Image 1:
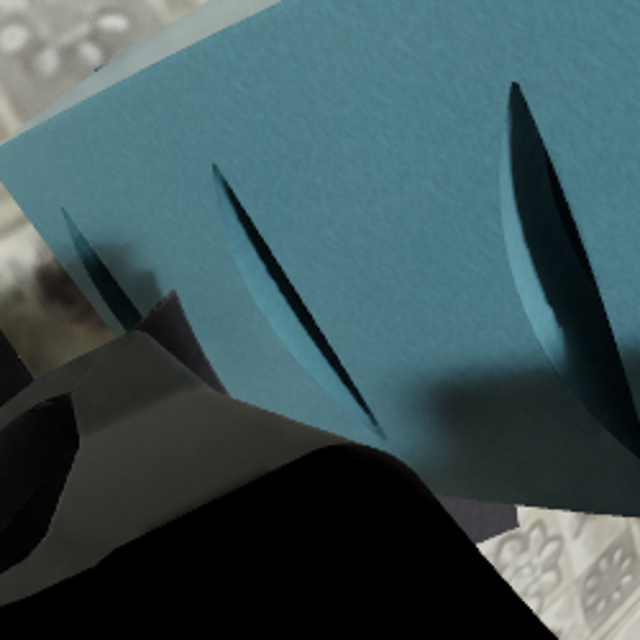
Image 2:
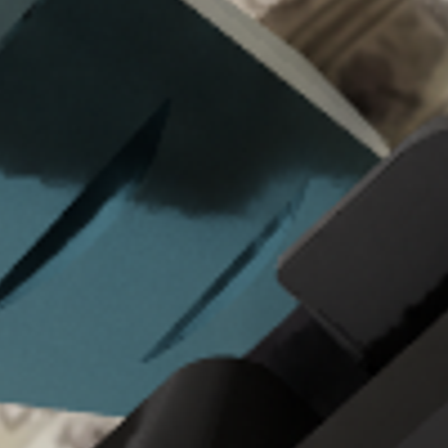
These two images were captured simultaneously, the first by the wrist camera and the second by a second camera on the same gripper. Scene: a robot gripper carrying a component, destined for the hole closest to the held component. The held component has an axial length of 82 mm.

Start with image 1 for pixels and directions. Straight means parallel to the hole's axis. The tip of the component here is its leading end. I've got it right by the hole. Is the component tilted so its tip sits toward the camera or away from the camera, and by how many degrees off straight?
Tip toward the camera, 6.0°

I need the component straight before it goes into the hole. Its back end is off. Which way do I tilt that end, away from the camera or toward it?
Toward the camera.

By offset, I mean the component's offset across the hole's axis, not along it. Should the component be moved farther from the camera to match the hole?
No

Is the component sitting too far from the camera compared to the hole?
Yes

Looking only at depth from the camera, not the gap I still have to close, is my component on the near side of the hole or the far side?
It's on the far side.

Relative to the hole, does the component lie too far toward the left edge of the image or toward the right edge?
It lies too far toward the right edge.

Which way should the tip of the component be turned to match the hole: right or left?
Left

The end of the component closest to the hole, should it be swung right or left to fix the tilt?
It should be swung left.
